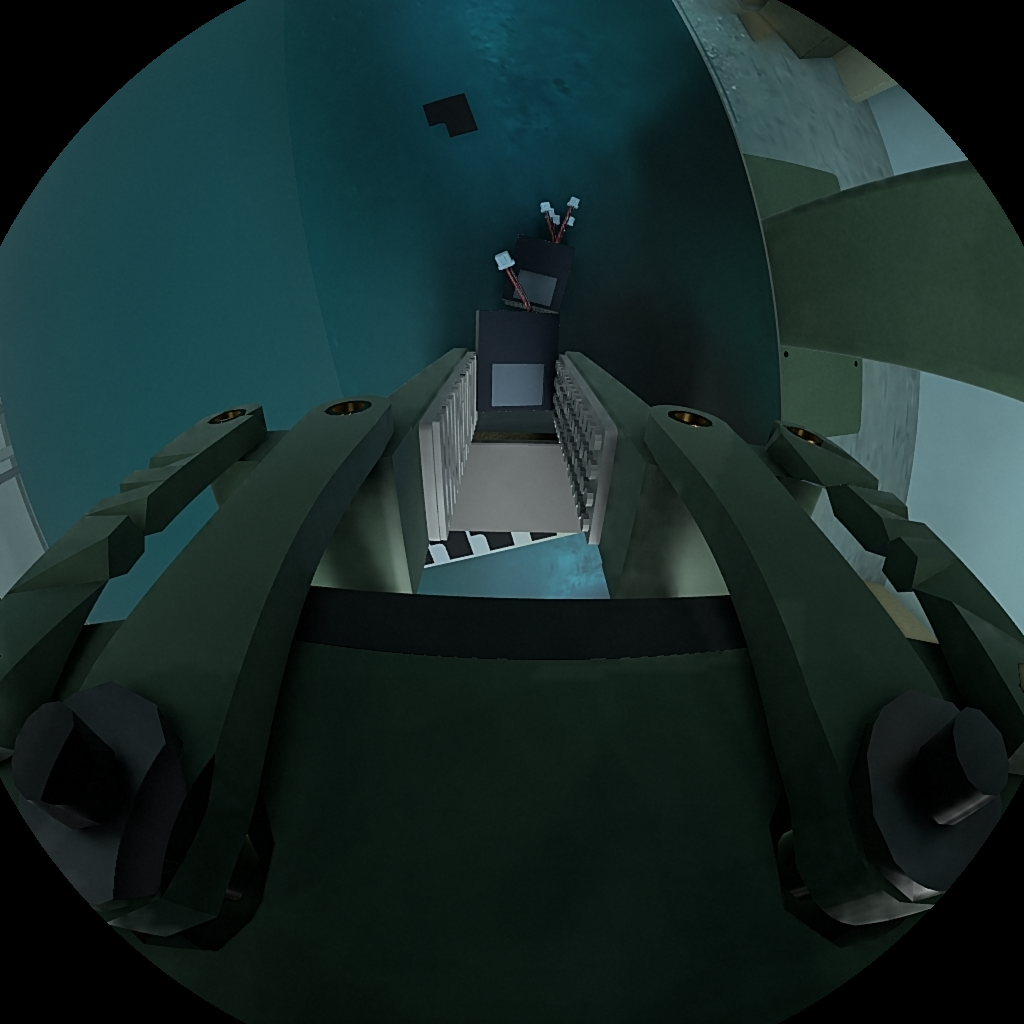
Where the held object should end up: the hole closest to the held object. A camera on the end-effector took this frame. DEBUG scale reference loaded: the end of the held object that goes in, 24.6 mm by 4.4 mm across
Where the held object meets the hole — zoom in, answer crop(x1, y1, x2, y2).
crop(340, 210, 680, 550)
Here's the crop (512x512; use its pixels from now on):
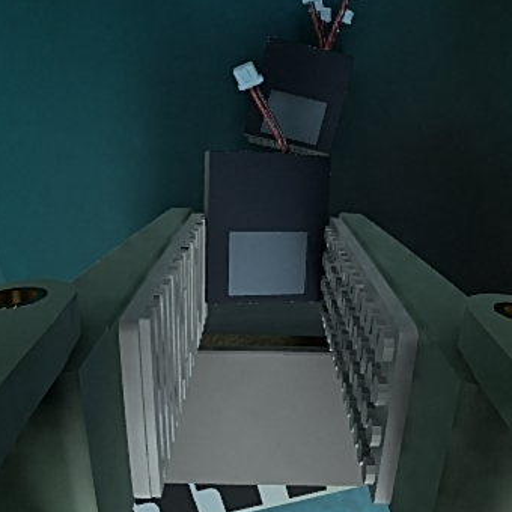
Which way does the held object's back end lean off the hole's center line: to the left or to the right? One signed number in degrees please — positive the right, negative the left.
+1
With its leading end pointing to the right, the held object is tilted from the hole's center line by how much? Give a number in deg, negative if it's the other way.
-1
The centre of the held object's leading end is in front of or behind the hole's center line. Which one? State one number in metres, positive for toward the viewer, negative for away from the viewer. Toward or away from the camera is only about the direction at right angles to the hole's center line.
+0.0078
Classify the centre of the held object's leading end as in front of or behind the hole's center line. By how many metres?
In front, 0.0078 m
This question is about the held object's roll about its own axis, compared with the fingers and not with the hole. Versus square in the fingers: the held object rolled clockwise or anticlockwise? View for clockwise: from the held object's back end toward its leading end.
Anticlockwise
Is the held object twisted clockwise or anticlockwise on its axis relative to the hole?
Anticlockwise
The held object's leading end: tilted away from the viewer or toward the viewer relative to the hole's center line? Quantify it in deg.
Away, 2°
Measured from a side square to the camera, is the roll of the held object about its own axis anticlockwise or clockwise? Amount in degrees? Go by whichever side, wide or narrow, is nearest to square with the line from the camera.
Anticlockwise, 17°
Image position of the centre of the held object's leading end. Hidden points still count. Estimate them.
(263, 301)
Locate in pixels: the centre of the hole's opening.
(265, 340)
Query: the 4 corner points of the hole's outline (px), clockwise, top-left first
(199, 334), (330, 336), (335, 347), (194, 345)
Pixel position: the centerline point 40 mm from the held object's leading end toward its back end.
(270, 106)
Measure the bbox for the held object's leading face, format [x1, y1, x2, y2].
[202, 297, 323, 305]
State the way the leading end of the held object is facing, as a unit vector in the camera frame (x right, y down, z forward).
[-0.03, 0.90, 0.44]
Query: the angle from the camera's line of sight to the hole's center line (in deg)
76°
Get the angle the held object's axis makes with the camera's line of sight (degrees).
79°
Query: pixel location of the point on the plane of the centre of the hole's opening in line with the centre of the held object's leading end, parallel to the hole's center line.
(263, 349)
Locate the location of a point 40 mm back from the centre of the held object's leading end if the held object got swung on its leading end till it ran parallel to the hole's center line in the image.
(266, 106)
